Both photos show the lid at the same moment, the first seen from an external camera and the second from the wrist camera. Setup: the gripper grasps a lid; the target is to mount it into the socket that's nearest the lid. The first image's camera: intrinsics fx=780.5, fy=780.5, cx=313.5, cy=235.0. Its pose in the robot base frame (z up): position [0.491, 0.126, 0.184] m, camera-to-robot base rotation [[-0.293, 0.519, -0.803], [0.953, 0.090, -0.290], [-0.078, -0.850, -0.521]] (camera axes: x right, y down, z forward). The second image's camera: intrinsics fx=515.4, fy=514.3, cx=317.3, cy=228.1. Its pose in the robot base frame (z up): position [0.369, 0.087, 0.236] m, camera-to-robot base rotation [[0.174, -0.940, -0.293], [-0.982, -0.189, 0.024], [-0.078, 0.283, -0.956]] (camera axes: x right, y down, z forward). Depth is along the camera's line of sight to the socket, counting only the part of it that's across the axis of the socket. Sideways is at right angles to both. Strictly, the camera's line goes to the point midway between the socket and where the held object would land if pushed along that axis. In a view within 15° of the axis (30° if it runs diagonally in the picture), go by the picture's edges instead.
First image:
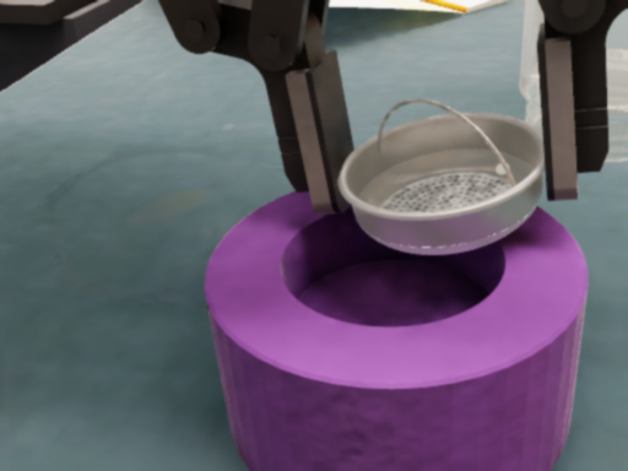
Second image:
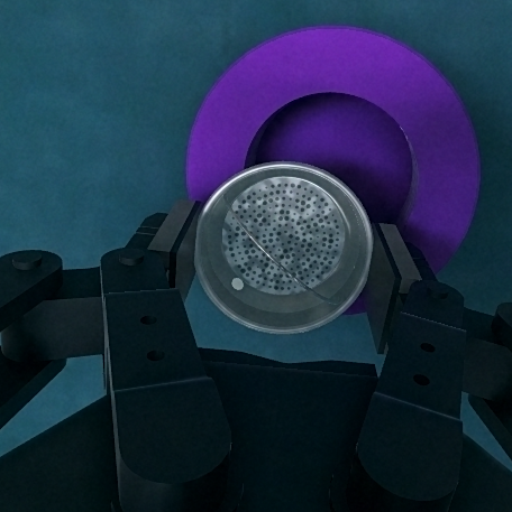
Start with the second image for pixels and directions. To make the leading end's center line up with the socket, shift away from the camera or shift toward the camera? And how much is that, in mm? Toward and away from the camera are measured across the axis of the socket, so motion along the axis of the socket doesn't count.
Toward, 21.0 mm
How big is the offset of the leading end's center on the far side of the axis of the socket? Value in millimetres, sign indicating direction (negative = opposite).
21.0
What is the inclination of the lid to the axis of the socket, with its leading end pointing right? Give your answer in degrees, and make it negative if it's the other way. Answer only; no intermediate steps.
-7
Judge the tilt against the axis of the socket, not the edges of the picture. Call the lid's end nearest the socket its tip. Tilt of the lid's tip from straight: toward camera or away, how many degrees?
Away, 5°
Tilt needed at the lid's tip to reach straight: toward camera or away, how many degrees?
Toward, 5°
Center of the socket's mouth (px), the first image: [391, 257]
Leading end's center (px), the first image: [448, 211]
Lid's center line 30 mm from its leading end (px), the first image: [431, 103]
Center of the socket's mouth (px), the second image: [329, 182]
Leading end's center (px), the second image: [283, 237]
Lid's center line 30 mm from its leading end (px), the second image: [284, 269]
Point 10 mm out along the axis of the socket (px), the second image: [327, 189]
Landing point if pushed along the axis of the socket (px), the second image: [285, 234]
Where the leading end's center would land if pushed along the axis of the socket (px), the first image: [448, 220]
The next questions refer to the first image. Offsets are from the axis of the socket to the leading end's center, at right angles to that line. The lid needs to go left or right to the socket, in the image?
Left
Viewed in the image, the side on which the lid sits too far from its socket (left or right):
Right
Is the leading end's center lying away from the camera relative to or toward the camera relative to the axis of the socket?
Away
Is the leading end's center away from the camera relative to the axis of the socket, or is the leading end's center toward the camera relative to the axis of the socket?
Away
